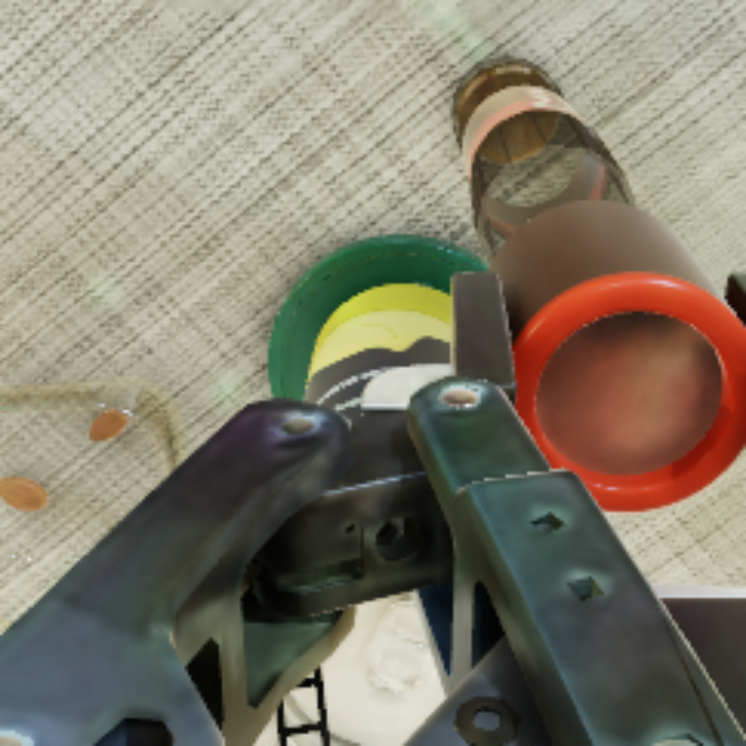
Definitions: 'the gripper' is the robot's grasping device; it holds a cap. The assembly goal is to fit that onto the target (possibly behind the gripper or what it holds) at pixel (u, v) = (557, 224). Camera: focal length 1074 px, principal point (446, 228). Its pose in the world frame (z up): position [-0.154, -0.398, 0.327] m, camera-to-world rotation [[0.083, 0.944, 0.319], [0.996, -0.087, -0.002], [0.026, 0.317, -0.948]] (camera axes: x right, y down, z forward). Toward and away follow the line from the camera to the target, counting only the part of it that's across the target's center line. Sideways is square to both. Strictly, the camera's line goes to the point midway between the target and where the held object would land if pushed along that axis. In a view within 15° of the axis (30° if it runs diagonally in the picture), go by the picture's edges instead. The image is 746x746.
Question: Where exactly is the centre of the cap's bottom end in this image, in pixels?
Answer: (590, 305)

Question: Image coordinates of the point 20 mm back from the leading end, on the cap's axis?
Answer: (608, 354)

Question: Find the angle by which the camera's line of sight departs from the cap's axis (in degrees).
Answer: 24

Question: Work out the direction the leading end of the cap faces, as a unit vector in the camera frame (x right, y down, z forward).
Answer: [-0.01, -0.32, 0.95]

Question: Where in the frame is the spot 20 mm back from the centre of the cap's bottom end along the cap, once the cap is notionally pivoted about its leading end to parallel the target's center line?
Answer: (609, 354)

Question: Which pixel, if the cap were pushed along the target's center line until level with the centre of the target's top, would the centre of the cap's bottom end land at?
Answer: (565, 242)

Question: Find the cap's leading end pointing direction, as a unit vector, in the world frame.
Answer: [0.00, 0.01, -1.00]

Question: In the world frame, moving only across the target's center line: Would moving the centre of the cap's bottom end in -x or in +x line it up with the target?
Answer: -x

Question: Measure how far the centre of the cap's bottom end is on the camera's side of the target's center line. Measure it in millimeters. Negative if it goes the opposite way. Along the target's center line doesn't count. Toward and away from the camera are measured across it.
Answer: -4.3

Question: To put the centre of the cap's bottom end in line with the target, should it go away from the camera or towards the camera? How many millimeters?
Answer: 4.3 mm towards
